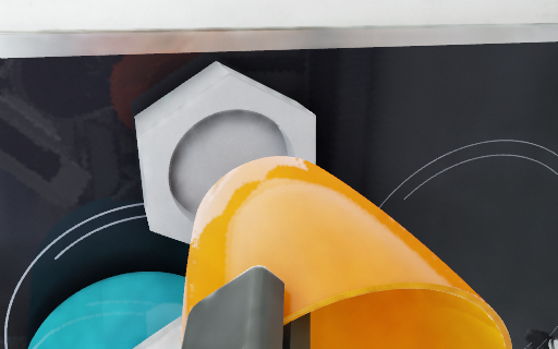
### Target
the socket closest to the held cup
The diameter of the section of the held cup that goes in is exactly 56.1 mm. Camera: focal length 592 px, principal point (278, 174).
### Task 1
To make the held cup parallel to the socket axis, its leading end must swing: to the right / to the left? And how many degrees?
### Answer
1° left
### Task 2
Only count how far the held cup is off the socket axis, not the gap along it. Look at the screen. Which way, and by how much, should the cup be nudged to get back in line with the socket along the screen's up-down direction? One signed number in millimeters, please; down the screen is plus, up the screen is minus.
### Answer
+7.0 mm
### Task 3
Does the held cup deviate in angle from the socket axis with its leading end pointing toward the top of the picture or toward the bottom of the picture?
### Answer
Up
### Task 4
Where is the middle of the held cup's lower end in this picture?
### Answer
(269, 221)
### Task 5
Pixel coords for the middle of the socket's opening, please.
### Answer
(234, 173)
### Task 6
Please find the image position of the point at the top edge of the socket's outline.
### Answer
(232, 109)
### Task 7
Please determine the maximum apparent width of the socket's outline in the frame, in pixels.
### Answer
131
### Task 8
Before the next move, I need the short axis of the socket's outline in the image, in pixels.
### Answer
119
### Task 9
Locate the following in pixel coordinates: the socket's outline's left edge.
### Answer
(168, 180)
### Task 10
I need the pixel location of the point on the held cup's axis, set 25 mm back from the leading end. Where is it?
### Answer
(290, 268)
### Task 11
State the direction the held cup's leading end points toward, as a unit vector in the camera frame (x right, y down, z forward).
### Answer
[-0.27, -0.50, 0.83]
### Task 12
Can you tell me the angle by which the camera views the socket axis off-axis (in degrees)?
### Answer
24
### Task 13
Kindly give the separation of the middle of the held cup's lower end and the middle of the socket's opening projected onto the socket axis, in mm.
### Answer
65.3
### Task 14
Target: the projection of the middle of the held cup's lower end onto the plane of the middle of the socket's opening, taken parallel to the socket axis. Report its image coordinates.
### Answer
(226, 158)
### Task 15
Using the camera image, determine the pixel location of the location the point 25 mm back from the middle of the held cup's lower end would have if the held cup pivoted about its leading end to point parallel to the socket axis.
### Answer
(292, 256)
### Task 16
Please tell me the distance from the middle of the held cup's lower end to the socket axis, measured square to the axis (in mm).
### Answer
7.7
